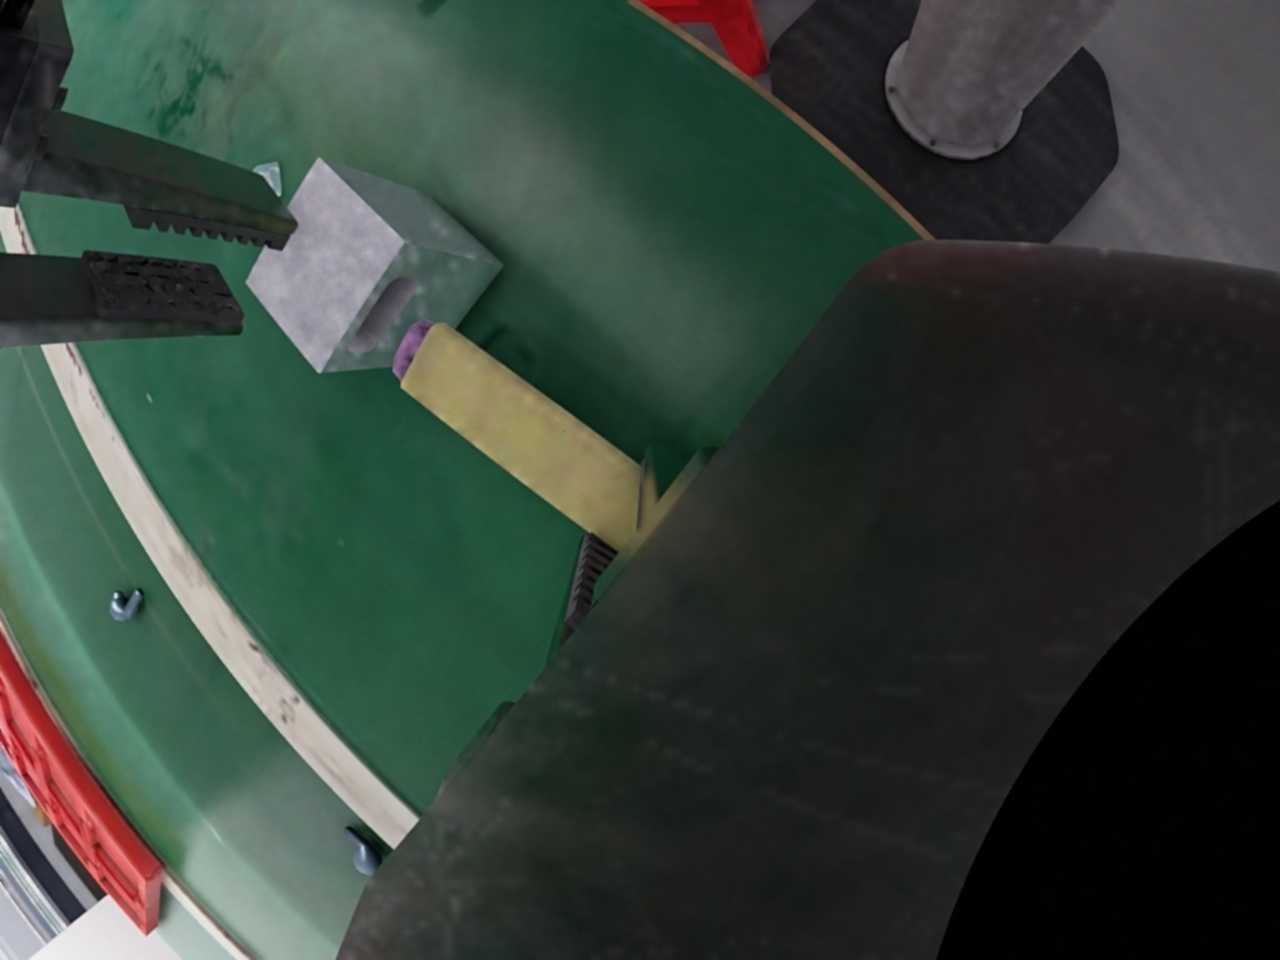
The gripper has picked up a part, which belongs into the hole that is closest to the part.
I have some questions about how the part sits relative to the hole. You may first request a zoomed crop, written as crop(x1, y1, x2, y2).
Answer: crop(260, 220, 610, 570)
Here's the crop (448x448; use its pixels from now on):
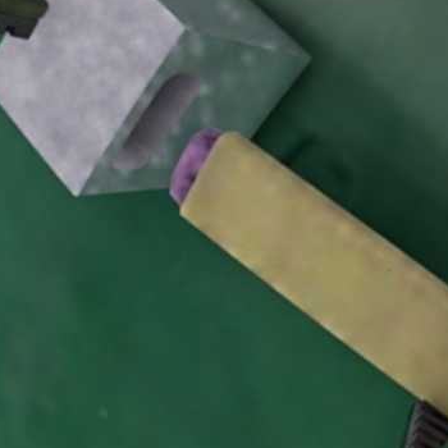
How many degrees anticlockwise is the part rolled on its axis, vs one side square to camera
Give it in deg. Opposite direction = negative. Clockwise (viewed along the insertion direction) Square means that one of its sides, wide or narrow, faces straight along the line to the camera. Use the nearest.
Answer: 21
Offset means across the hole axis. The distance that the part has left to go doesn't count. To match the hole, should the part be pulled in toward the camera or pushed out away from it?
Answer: Pushed out
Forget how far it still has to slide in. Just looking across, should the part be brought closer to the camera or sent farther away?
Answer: farther away
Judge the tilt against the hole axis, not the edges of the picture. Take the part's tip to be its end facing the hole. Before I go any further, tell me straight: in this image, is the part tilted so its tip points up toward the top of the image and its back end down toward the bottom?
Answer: No
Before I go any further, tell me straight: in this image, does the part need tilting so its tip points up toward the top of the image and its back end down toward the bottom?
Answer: Yes
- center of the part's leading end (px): (187, 157)
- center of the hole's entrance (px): (157, 122)
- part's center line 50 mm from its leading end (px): (386, 307)
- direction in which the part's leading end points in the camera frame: [-0.80, -0.59, 0.02]
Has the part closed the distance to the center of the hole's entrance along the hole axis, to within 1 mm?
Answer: no
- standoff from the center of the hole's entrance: 11.5 mm
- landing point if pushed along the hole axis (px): (153, 120)
